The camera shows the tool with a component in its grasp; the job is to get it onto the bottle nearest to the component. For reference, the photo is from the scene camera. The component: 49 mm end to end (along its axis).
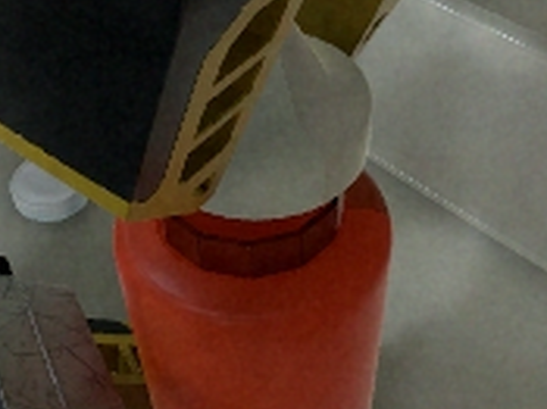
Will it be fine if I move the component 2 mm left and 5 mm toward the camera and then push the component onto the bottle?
Yes. It's already straight, so go ahead.
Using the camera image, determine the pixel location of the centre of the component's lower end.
(259, 142)
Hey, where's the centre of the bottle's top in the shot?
(249, 174)
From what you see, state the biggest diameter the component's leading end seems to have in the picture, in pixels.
220 px
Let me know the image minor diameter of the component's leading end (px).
147 px
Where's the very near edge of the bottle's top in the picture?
(251, 245)
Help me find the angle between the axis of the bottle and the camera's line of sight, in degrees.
47 deg
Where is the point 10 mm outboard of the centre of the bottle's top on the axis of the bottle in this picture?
(247, 132)
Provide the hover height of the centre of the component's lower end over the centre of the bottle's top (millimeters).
3 mm
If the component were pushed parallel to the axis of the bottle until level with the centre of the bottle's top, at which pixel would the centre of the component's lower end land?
(259, 156)
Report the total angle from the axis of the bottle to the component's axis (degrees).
2 deg
